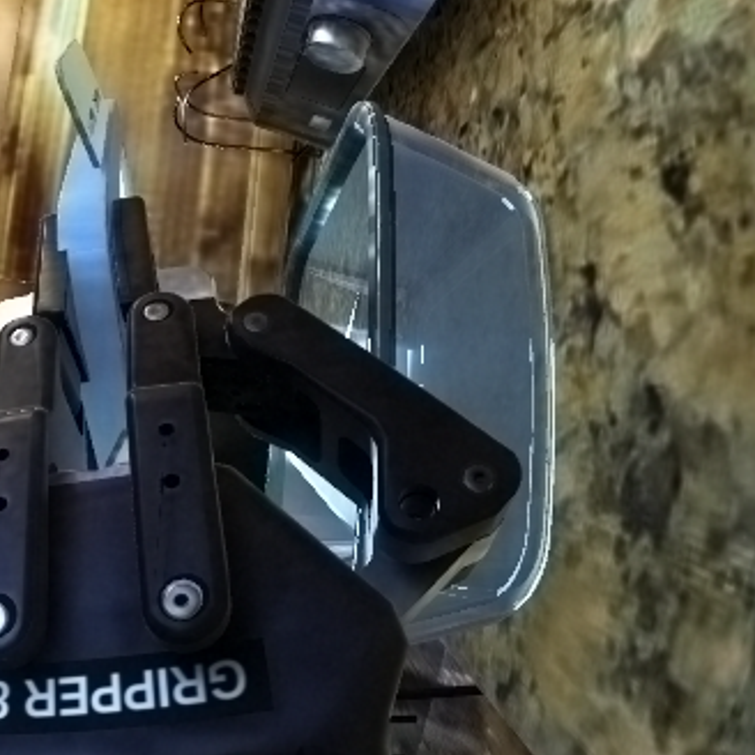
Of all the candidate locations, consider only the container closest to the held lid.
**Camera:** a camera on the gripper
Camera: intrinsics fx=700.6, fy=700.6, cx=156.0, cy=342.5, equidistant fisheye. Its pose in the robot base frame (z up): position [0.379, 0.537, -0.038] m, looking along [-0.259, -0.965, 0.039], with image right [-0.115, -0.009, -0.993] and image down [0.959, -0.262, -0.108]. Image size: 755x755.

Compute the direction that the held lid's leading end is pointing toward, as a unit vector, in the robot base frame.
[-0.24, 0.06, -0.97]
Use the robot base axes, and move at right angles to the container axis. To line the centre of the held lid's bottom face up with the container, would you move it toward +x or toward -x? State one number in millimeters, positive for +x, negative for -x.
10
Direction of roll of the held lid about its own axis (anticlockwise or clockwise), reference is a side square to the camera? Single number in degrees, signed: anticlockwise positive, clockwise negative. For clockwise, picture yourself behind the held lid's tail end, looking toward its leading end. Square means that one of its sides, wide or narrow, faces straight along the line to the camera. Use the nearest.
-32
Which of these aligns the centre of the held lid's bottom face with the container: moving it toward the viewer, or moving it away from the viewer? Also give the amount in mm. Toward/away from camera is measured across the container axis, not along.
Unclear from this view: somewhere between 18 mm toward and 1 mm away. A closer look or another angle would help.
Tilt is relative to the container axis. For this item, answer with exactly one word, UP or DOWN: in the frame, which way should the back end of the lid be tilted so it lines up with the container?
UP
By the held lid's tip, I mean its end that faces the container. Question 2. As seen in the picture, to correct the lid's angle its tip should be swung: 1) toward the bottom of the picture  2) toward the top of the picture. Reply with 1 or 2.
1
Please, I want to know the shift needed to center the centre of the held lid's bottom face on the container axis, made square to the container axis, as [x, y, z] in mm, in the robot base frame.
[10.1, 9.9, 0.0]
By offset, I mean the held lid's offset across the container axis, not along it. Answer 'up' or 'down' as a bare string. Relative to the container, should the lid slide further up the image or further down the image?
down
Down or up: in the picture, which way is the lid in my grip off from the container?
up
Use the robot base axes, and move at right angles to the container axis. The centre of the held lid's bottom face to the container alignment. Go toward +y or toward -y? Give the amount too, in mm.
Can't tell exactly from this view: somewhere between 7 mm +y and 20 mm +y. I'd look again from closer, or from another side.
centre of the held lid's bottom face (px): [150, 360]
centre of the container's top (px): [304, 398]
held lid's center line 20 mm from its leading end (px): [95, 367]
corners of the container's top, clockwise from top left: [367, 56], [341, 692], [251, 612], [282, 263]
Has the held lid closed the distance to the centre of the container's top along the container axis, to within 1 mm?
no
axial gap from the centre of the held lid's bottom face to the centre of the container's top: 55 mm
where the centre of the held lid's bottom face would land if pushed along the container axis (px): [301, 376]
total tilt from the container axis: 14°
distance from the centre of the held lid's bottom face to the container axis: 14 mm
